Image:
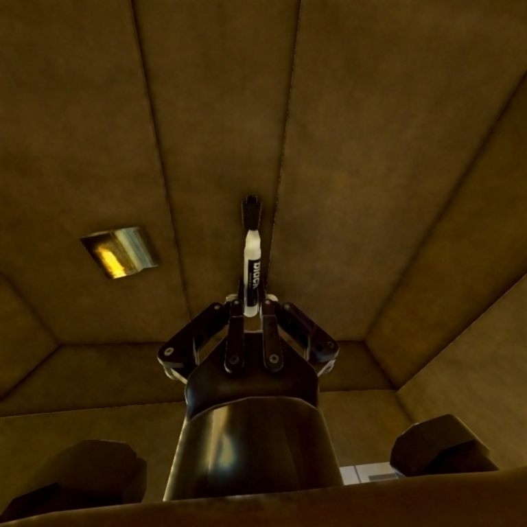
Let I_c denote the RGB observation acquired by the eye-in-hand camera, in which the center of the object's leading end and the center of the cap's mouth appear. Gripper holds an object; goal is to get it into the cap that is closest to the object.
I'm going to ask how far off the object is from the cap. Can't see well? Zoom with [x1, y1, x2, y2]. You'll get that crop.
[210, 180, 310, 280]
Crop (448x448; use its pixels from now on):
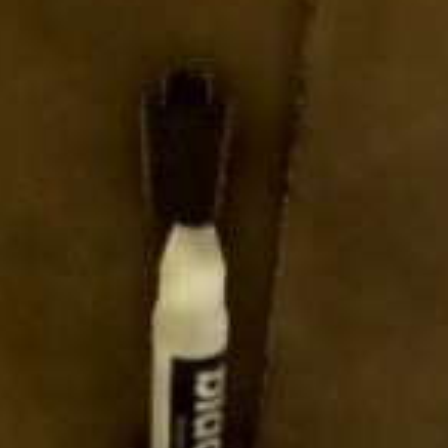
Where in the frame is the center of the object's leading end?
(194, 223)
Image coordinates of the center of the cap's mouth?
(182, 212)
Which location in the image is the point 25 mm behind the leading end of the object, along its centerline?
(190, 327)
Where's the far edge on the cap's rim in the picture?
(183, 203)
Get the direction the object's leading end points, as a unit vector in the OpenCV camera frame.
[0.07, -0.87, -0.48]
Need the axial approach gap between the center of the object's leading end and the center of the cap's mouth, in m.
0.0024
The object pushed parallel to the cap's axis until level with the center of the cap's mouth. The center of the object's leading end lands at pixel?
(194, 212)
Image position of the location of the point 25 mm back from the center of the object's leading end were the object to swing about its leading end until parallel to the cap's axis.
(189, 328)
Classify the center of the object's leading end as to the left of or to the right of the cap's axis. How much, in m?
0.0027 m right
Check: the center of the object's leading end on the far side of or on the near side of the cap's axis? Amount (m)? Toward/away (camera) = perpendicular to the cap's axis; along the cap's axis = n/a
Can't tell exactly from this view: probably between 0.0010 m to the near side and 0.0090 m to the far side. I'd look again from closer, or from another side.
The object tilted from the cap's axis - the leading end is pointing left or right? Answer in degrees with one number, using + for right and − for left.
0
